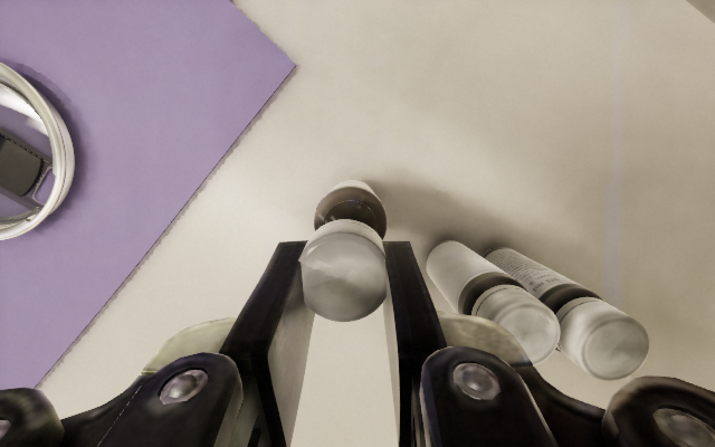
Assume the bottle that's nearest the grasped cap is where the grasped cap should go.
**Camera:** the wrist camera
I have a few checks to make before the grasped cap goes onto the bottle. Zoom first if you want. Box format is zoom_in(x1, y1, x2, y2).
zoom_in(260, 150, 440, 330)
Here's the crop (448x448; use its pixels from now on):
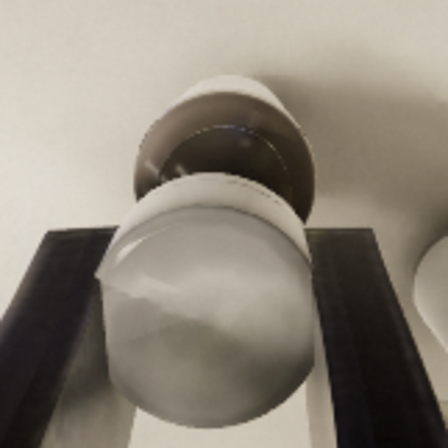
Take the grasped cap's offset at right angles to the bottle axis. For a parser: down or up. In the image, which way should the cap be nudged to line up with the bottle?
up
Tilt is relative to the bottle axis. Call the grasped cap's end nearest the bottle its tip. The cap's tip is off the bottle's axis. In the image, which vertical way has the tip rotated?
Up
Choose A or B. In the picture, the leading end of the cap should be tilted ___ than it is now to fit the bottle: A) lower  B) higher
A
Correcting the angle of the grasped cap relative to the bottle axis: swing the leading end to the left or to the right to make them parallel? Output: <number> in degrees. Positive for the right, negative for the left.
-1
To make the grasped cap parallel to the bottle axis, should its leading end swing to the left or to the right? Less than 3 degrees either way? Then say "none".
none
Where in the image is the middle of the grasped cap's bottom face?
[212, 273]
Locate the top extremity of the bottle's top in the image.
[223, 129]
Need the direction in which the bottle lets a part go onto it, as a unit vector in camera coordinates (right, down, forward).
[-0.01, -0.17, 0.99]
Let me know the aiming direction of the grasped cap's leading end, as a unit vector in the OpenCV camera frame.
[0.01, -0.22, 0.98]
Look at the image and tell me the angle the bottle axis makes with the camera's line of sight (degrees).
11 degrees
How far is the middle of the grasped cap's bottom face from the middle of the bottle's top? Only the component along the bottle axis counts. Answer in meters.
Hard to tell from nearly end-on: probably 0.0090 to 0.0200 m. A look from the side would settle it.
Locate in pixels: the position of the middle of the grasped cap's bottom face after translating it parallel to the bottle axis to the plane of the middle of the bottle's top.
[215, 243]
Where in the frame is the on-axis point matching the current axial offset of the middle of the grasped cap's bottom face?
[221, 220]
